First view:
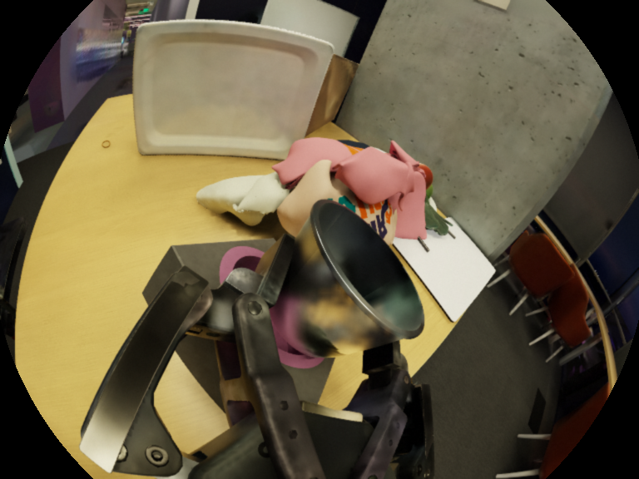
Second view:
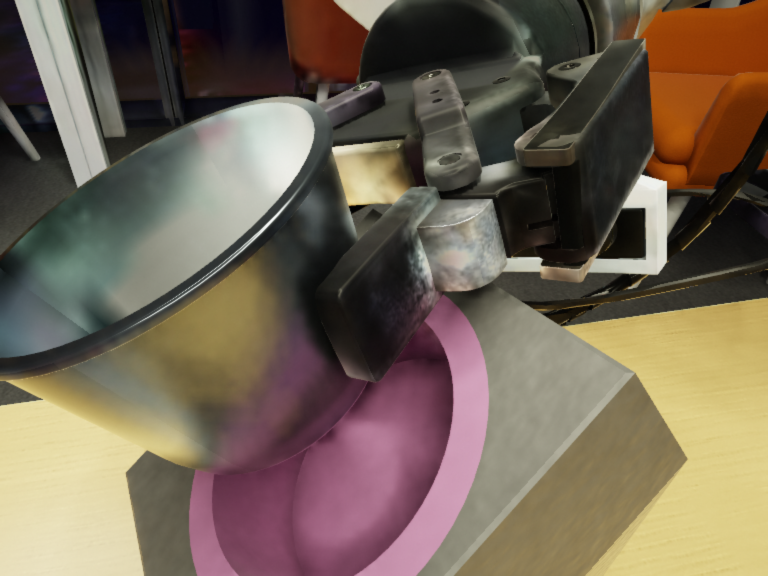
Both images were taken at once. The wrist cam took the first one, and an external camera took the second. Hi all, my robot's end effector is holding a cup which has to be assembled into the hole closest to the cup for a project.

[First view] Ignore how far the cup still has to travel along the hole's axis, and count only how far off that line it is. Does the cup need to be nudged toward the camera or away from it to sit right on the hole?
Away from it
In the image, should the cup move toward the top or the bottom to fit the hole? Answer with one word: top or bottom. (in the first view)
top
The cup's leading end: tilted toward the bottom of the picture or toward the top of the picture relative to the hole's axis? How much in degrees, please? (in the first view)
0.0 degrees
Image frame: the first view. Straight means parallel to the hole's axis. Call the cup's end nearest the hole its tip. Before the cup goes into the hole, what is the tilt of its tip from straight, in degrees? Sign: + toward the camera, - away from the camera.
-13.4°
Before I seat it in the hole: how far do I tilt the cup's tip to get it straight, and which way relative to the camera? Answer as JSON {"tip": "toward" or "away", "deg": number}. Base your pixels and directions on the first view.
{"tip": "toward", "deg": 13.4}
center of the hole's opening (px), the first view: (280,302)
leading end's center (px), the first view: (307,312)
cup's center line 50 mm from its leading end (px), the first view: (373,264)
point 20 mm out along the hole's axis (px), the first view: (304,283)
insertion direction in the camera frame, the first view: [-0.74, 0.64, 0.21]
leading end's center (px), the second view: (276,372)
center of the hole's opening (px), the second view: (321,429)
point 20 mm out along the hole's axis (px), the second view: (264,392)
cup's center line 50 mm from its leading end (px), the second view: (150,216)
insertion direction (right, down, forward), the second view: [0.56, 0.55, 0.62]
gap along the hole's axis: 10.4 mm
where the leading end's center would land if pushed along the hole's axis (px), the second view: (303,390)
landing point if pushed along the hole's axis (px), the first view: (294,321)
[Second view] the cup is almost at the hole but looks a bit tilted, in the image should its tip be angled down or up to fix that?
its tip should be angled up.
